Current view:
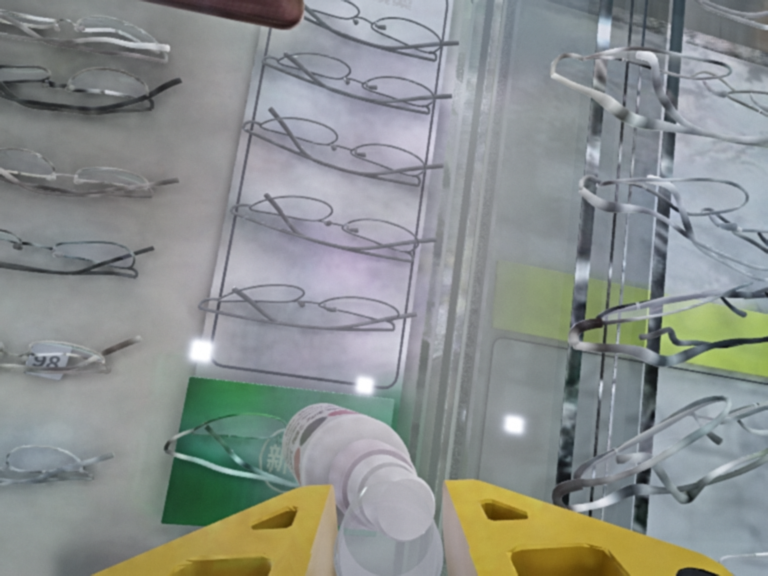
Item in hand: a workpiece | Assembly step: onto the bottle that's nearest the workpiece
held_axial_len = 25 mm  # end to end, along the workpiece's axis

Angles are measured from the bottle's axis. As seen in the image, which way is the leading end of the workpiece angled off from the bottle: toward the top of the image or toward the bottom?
bottom
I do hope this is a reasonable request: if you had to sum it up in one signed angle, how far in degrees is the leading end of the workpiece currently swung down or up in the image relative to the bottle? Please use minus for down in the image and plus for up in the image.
-5°
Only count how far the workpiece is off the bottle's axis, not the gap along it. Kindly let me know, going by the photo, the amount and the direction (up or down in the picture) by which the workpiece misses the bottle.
Down, 2 mm
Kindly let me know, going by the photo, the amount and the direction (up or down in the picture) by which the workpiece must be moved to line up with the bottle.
Up, 2 mm
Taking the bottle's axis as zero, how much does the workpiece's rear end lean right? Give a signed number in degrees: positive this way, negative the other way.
-14
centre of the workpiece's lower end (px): (388, 527)
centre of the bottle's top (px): (405, 509)
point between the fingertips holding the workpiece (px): (385, 508)
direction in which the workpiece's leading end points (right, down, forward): [0.01, 0.22, 0.98]
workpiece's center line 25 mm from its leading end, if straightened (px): (430, 570)
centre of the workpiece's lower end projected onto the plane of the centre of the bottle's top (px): (381, 520)
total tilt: 14 degrees
